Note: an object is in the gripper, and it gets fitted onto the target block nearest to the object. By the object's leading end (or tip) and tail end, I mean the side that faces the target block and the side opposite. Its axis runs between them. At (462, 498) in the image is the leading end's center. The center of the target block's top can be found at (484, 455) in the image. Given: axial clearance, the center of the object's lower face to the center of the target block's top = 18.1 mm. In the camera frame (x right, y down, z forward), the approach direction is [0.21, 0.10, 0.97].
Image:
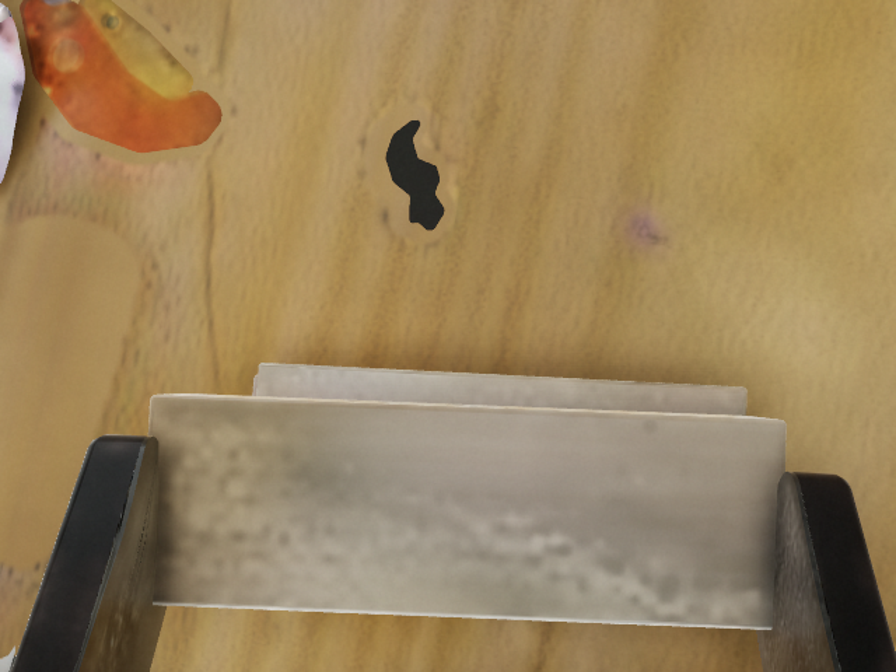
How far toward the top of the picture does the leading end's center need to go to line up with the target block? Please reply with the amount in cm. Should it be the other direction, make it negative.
0.5

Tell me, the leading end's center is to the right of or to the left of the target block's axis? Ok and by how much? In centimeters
0.0 cm

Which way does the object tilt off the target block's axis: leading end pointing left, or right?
Left

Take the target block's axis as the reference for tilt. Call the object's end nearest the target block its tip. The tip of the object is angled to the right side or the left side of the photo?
It is angled to the left side.

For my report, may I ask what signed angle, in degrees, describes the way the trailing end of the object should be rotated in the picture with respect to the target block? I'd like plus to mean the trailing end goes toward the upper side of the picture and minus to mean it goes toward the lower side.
+3°

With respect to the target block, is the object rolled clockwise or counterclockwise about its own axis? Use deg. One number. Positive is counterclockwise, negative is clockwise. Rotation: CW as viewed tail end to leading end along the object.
1
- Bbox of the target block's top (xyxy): [243, 359, 750, 564]
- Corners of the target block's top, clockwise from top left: (255, 359), (750, 384), (743, 564), (243, 520)
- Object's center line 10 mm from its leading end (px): (463, 507)
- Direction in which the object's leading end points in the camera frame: [0.00, 0.05, 1.00]
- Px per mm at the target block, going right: 6.5
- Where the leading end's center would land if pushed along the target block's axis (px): (486, 490)
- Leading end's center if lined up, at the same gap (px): (461, 458)
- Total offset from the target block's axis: 0.5 cm
